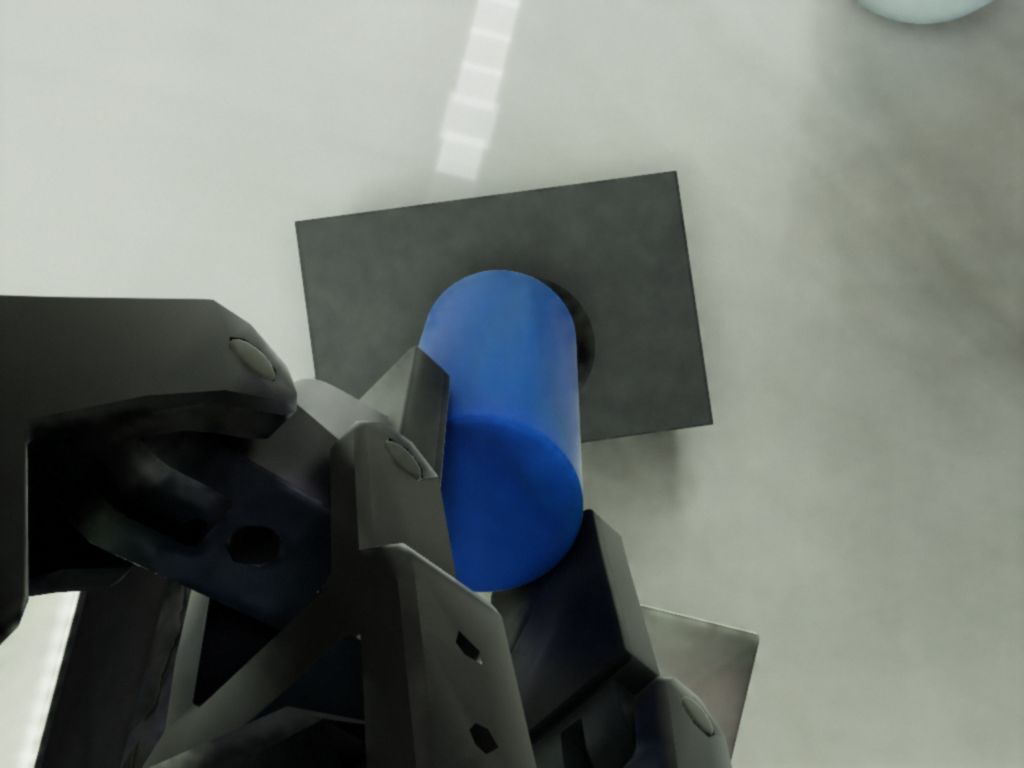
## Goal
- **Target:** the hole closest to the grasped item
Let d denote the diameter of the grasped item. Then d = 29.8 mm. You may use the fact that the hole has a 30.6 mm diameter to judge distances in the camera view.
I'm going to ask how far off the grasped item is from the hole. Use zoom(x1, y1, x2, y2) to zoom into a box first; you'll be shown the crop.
zoom(210, 0, 840, 630)
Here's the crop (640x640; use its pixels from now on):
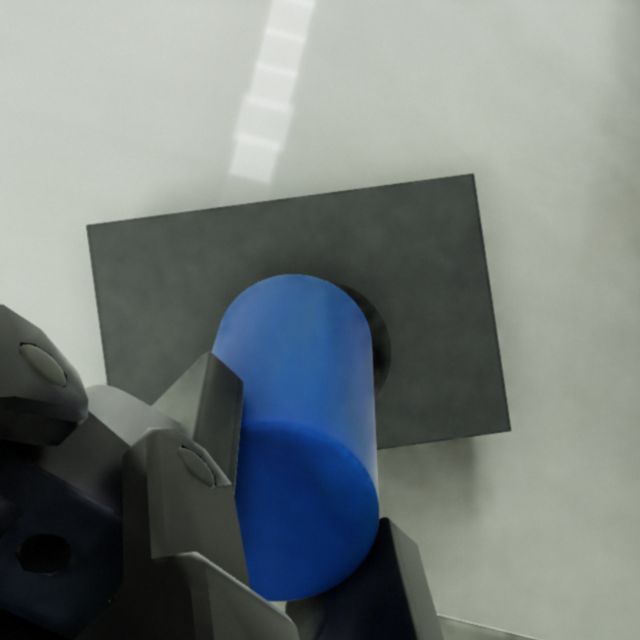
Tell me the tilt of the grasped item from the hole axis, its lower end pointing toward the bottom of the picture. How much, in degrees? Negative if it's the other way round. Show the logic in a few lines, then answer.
Lower end at (294, 346)
50 mm back along its center line: (279, 477)
If it were straight, that would be at (298, 319)
The difference has a component of 156.9 px toward the bottom of the picture
At about 6.87 px/mm, that's 156.9 / 6.87 = 22.8 mm
Its tail end leans asin(22.8 / 50) = 27° that way, so its lower end points toward the top of the picture
=> -27
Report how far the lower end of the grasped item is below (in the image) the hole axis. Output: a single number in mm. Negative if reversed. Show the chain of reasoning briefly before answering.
Lower end at (294, 346), hole at (317, 352)
Gap along the axis ≈ 17.2 mm
Pushed straight in, it lands at (293, 352)
Its miss has a component of 0.1 px toward the bottom of the picture
Scale that way ≈ 4.79 px/mm
Offset = 0.1 / 4.79 = 0.0 mm
=> 0.0
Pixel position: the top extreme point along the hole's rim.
(317, 279)
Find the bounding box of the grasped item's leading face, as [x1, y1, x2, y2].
[217, 273, 371, 415]
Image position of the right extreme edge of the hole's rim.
(391, 353)
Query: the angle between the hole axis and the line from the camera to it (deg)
4°
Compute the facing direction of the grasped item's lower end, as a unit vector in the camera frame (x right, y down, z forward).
[0.03, -0.43, 0.90]
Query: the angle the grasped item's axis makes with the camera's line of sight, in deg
23°
